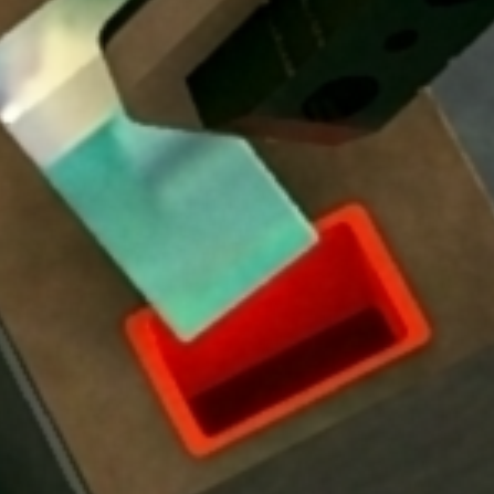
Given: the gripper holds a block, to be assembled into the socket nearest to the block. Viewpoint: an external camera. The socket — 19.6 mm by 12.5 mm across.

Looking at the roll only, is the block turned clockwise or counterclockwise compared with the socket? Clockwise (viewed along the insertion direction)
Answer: counterclockwise
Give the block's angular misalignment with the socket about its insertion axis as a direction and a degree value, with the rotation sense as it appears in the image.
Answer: anticlockwise 7.8 deg
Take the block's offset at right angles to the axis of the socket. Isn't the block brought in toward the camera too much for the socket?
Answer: No
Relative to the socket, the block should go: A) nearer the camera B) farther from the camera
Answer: A
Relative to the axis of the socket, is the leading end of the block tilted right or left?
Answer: right
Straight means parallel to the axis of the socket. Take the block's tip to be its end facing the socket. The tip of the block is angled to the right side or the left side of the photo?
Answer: It is angled to the right side.
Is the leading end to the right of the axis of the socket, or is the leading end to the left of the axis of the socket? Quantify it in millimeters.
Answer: left, 2 mm
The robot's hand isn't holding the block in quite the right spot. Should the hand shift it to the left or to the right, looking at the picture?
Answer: It should shift it to the right.
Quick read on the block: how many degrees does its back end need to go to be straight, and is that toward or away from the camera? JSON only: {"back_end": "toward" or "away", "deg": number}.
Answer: {"back_end": "toward", "deg": 7.1}
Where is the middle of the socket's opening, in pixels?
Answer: (276, 329)
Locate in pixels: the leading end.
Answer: (231, 264)
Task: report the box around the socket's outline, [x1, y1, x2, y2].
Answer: [142, 218, 411, 440]
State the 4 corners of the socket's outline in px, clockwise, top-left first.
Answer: (142, 322), (347, 218), (411, 336), (205, 440)
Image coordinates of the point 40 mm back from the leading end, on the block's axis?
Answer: (62, 52)
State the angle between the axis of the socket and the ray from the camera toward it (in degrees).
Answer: 24.3°
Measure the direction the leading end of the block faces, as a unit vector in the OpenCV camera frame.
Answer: [0.37, 0.46, 0.81]
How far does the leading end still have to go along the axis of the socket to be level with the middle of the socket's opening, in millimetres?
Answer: 8 mm
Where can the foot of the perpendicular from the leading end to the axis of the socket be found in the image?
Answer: (263, 293)
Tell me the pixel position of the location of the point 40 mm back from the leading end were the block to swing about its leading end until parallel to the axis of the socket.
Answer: (156, 69)
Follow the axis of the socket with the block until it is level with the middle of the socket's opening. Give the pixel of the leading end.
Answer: (245, 300)
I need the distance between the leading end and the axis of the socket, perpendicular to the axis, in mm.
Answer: 4 mm
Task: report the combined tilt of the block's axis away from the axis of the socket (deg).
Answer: 11.9°
